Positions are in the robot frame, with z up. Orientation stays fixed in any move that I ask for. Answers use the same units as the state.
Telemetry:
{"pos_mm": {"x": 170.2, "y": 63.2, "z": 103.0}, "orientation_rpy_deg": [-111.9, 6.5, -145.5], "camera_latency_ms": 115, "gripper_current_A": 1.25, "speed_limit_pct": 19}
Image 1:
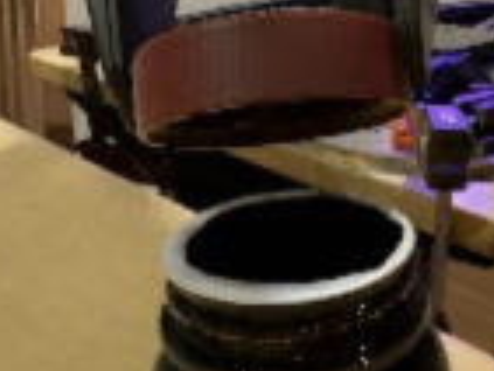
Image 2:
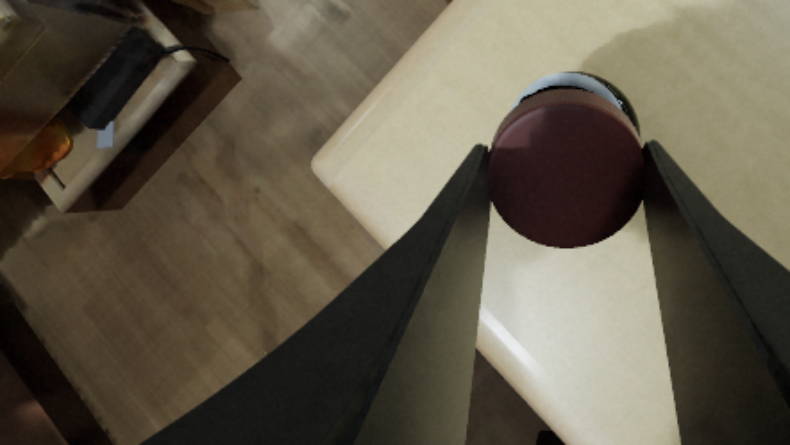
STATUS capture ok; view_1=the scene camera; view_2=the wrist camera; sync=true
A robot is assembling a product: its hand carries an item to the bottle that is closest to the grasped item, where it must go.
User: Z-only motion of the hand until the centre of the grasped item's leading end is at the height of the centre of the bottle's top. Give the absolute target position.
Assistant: {"x": 170.2, "y": 63.2, "z": 89.3}
